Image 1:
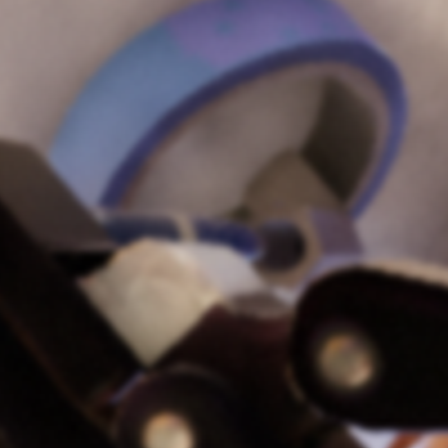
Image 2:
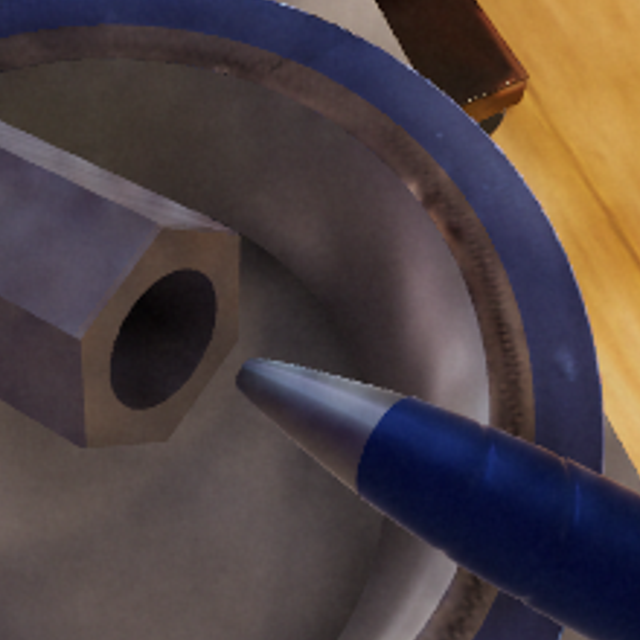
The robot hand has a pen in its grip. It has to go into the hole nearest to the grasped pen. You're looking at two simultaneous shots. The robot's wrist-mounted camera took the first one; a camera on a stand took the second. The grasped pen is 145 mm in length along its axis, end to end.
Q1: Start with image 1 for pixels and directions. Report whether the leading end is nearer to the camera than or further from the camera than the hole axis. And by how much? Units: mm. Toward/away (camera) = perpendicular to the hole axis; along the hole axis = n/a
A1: 2 mm further
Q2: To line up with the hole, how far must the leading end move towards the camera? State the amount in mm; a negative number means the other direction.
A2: 2
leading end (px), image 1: [260, 245]
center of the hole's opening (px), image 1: [278, 245]
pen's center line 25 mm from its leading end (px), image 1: [219, 244]
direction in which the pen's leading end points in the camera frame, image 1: [0.39, 0.11, 0.91]
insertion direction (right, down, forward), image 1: [0.39, 0.11, 0.92]
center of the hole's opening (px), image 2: [164, 339]
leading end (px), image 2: [246, 373]
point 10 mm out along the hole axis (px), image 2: [259, 390]
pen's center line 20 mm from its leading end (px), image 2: [456, 483]
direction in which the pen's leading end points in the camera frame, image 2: [-0.75, -0.37, 0.54]
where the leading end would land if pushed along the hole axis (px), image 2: [177, 337]
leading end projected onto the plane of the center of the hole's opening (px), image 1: [271, 245]
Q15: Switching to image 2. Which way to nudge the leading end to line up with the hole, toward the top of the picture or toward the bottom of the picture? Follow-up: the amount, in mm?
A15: 1 mm down
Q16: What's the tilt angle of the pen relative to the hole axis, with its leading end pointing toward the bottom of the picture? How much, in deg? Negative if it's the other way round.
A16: 0
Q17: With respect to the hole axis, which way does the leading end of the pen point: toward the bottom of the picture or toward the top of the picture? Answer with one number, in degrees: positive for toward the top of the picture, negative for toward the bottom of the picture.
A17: 0
